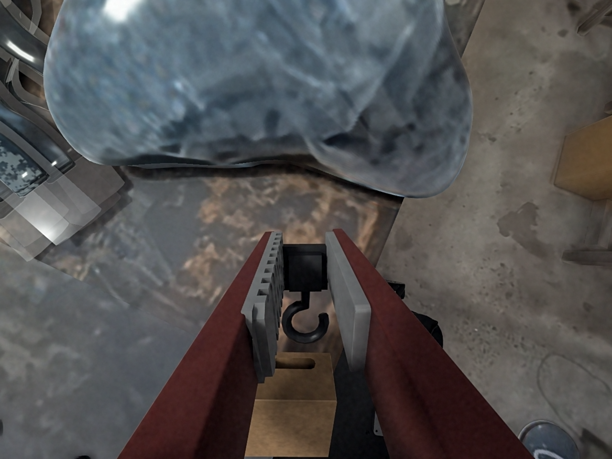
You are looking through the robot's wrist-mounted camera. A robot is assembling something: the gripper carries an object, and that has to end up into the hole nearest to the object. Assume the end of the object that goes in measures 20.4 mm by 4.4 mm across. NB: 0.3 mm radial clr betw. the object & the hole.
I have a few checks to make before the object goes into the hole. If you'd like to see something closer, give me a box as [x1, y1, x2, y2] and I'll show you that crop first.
[170, 190, 420, 440]
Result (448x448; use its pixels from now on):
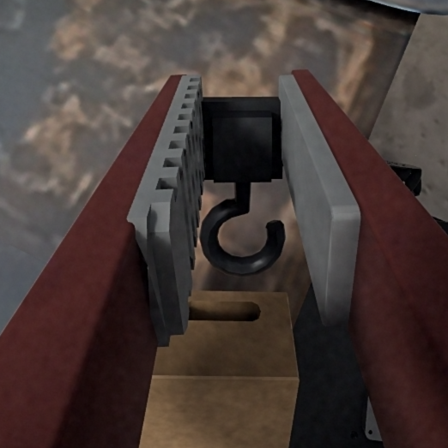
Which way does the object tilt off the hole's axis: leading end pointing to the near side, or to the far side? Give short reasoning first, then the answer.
Leading end at [242, 274]
30 mm back along its center line: [242, 157]
If it were straight, that would be at [248, 170]
The difference has a component of 15.1 px to the far side
At about 2.83 px/mm, that's 15.1 / 2.83 = 5.3 mm
Its tail end leans asin(5.3 / 30) = 10° that way, so its leading end points to the near side
Final answer: Near side
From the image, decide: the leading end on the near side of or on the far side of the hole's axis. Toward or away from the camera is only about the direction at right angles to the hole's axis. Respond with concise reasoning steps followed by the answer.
Leading end at [242, 274], hole at [221, 310]
Gap along the axis ≈ 17.3 mm
Pushed straight in, it lands at [240, 323]
Its miss has a component of 11.7 px to the near side
Scale that way ≈ 4.01 px/mm
Offset = 11.7 / 4.01 = 2.9 mm
Final answer: Near side
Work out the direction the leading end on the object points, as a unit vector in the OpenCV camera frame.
[0.00, 0.99, 0.17]
